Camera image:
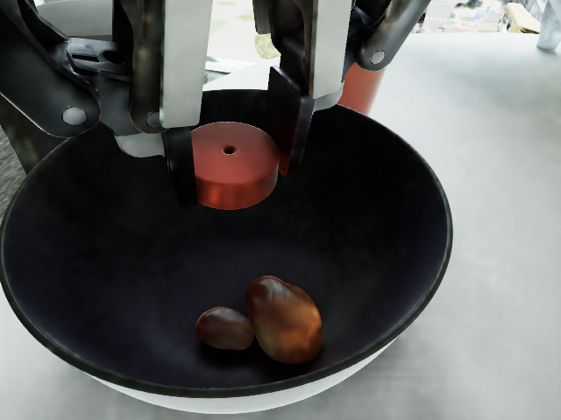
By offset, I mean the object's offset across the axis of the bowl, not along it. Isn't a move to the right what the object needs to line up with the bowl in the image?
Yes

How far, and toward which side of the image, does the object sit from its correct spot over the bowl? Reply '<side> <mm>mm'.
left 2.3mm

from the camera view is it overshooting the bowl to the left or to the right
to the left

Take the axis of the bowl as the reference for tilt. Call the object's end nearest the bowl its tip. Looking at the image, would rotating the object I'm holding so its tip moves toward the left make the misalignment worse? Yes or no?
Yes

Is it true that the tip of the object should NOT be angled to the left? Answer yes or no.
yes

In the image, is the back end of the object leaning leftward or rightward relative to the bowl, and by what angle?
Rightward, 2°

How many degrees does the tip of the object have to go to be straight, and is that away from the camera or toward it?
5°, toward the camera
